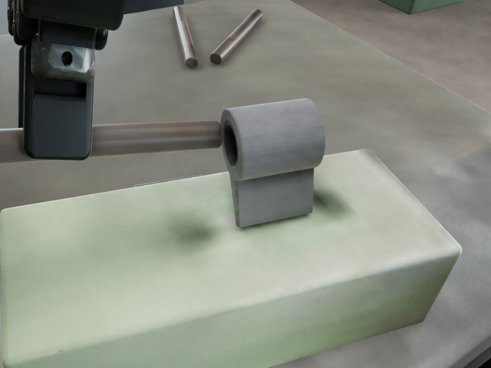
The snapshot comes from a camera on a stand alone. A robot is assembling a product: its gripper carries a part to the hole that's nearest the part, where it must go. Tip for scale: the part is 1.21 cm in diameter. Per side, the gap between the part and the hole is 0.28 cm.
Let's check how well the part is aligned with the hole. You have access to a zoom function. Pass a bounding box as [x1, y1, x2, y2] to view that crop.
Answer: [130, 50, 280, 200]
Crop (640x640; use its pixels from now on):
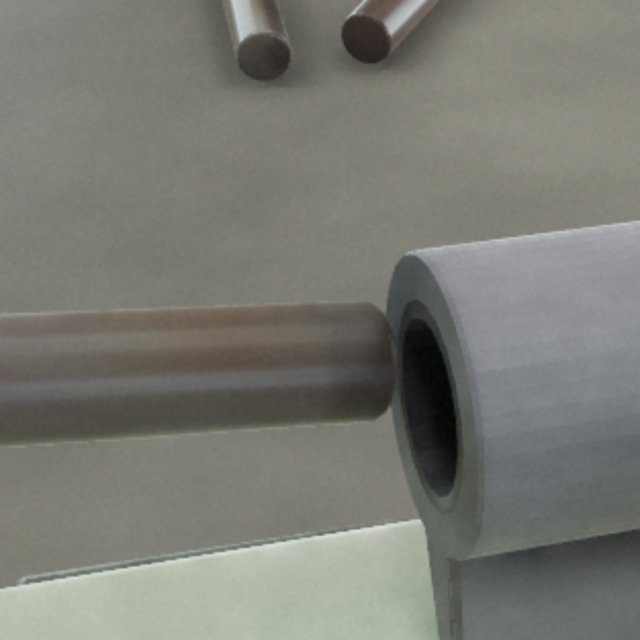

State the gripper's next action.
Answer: Swing the part's rear end 4 deg toward the bottom of the picture and 11 deg away from the viewer, pivoting on its leading end. Shift the part 5 mm toward the bottom of the picture and 6 mm toward the viewer. Then guide it straight in.

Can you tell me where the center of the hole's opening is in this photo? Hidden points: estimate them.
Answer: (429, 407)

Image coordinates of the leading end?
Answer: (375, 360)

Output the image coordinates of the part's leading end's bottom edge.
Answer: (380, 421)

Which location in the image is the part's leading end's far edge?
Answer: (350, 364)

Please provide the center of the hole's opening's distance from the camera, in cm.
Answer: 19.8 cm

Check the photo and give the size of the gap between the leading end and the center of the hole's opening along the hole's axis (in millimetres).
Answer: 3

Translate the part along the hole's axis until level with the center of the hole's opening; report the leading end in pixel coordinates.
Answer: (405, 356)
